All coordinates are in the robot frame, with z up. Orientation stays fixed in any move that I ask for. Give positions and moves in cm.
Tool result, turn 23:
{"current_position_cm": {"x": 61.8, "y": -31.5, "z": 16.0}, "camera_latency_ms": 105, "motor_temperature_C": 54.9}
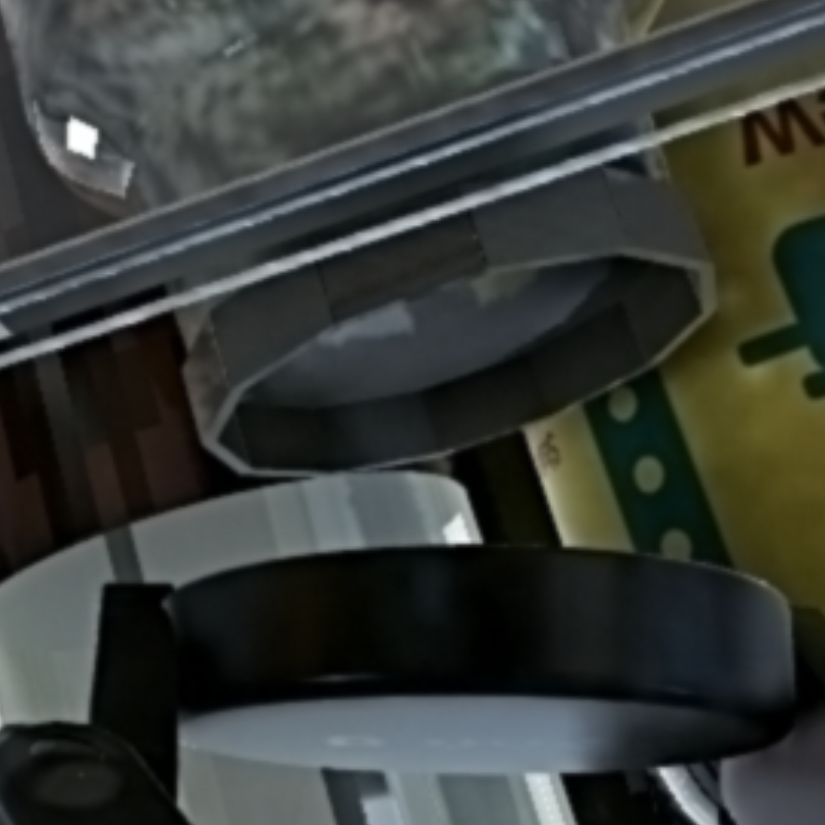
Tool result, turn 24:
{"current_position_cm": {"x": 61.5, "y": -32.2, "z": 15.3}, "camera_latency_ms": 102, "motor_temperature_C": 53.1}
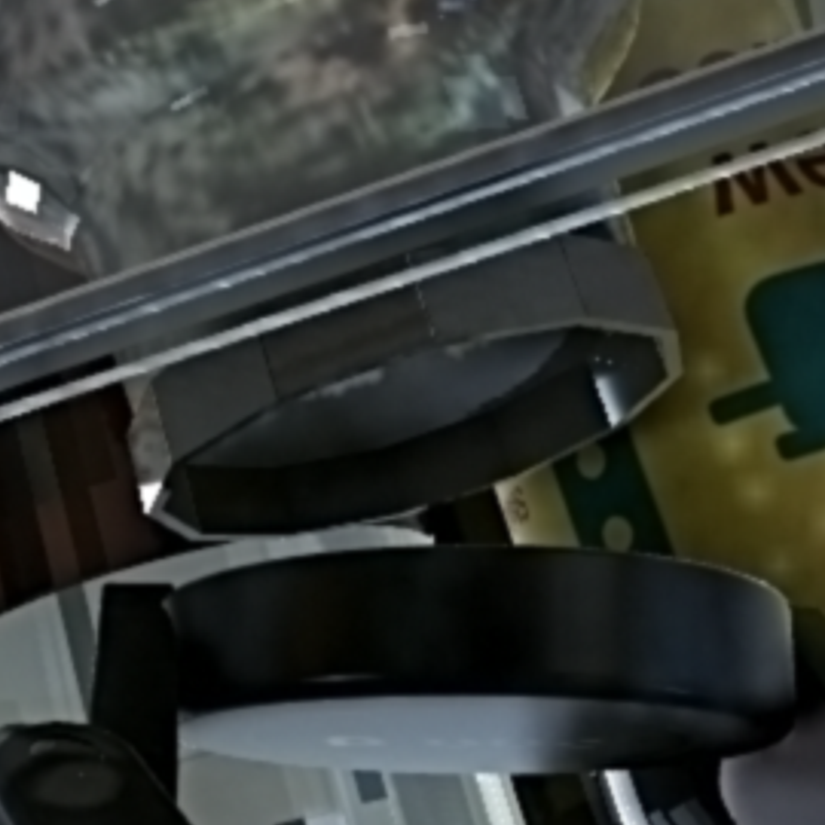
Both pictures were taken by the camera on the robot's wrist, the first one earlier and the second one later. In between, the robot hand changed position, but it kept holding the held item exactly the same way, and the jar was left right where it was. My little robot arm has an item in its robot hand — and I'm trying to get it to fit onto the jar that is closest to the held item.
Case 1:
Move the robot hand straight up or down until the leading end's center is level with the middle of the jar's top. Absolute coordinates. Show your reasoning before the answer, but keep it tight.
Now at {"x": 61.5, "y": -32.2, "z": 15.3}
Move by {"x": 0.0, "y": 0.0, "z": -1.5}
x: 61.5 + 0.0 = 61.5
y: -32.2 + 0.0 = -32.2
z: 15.3 - 1.5 = 13.8
=> {"x": 61.5, "y": -32.2, "z": 13.8}
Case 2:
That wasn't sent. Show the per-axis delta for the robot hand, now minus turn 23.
{"x": -0.3, "y": -0.7, "z": -0.7}
